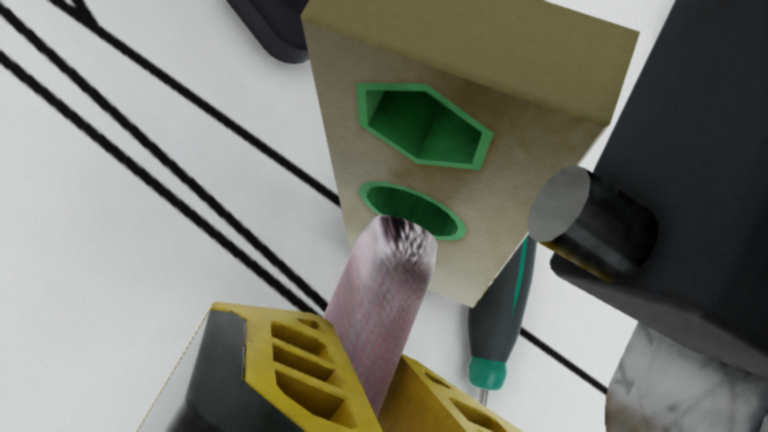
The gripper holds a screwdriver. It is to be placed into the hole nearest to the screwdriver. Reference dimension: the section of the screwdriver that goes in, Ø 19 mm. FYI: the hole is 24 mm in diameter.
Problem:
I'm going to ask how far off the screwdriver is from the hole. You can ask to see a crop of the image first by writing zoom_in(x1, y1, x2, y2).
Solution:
zoom_in(300, 162, 570, 432)
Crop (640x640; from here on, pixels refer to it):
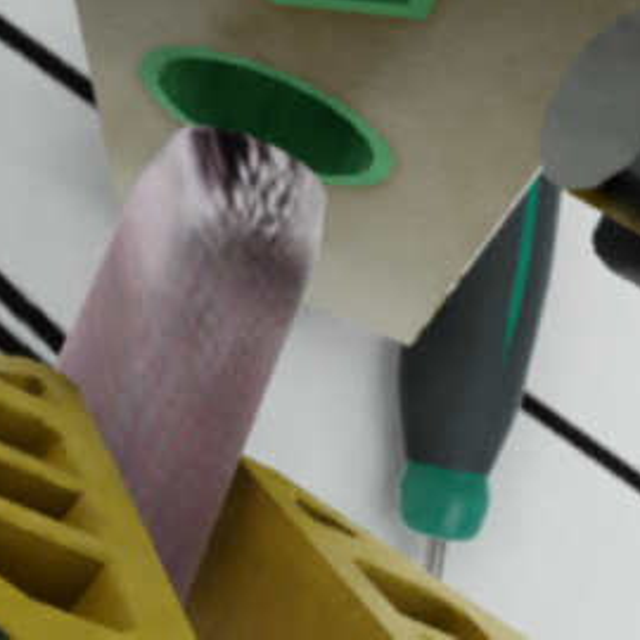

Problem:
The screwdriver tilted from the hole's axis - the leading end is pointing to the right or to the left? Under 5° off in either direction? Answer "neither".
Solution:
neither

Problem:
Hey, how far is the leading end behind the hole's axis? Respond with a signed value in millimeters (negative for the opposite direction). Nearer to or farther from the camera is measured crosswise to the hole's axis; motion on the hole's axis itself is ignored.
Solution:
-5.1

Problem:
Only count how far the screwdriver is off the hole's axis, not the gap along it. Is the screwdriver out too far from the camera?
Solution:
No
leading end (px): [255, 151]
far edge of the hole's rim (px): [249, 153]
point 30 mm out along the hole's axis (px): [146, 388]
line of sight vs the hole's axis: 70°
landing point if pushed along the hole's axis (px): [274, 105]
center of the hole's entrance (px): [263, 119]
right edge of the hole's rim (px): [371, 166]

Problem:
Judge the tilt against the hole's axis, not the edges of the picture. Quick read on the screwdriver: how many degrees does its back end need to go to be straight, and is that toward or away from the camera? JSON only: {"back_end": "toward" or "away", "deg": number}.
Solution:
{"back_end": "toward", "deg": 2}

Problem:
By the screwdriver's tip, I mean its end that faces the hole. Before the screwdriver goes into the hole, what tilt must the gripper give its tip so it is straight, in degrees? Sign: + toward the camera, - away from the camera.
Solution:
-2°
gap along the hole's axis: 5.2 mm
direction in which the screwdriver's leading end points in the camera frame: [0.38, -0.88, 0.29]
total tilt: 2°
